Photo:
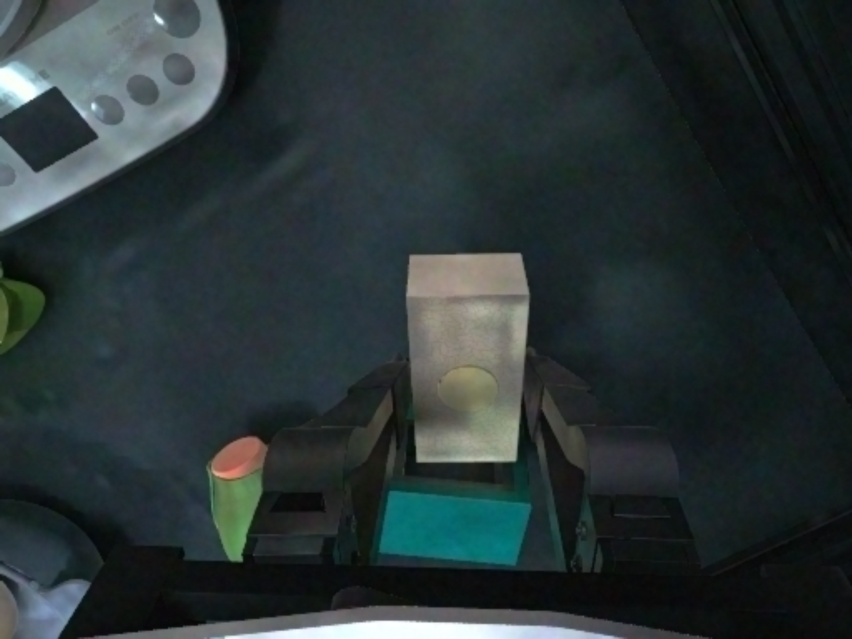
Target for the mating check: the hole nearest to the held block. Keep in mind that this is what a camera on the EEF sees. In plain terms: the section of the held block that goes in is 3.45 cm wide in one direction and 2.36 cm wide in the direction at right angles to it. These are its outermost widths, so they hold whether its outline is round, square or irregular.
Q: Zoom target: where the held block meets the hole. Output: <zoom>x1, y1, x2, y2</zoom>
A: <zoom>250, 190, 600, 540</zoom>
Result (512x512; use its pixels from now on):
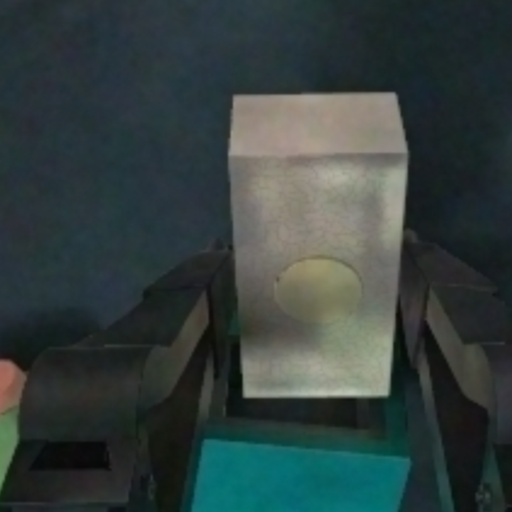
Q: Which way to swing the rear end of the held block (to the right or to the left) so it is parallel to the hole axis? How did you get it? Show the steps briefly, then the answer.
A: Leading end at [314, 360]
50 mm back along its center line: [315, 200]
If it were straight, that would be at [340, 199]
The difference has a component of 24.6 px to the left
At about 4.66 px/mm, that's 24.6 / 4.66 = 5.3 mm
Its rear end leans asin(5.3 / 50) = 6° that way, so its leading end points to the right
Final answer: Right
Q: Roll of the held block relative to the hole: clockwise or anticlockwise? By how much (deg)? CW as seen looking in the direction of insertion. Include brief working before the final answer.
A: Across its leading end, its midline runs from [245, 360] to [384, 359]
Matched to the hole, that would run from [245, 359] to [384, 361]
So it's rolled about 2° anticlockwise
Final answer: Anticlockwise, 2°
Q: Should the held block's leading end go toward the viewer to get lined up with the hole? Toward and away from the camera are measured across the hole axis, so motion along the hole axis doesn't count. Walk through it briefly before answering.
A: Leading end at [314, 360], hole at [297, 384]
Gap along the axis ≈ 7.2 mm
Pushed straight in, it lands at [311, 379]
Its miss has a component of 6.7 px away from the viewer
Scale that way ≈ 2.99 px/mm
Offset = 6.7 / 2.99 = 2.2 mm
Final answer: Yes
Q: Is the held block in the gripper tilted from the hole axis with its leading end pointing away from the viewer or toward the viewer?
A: Away
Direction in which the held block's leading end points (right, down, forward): [0.03, 0.80, 0.60]
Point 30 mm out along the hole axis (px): [310, 296]
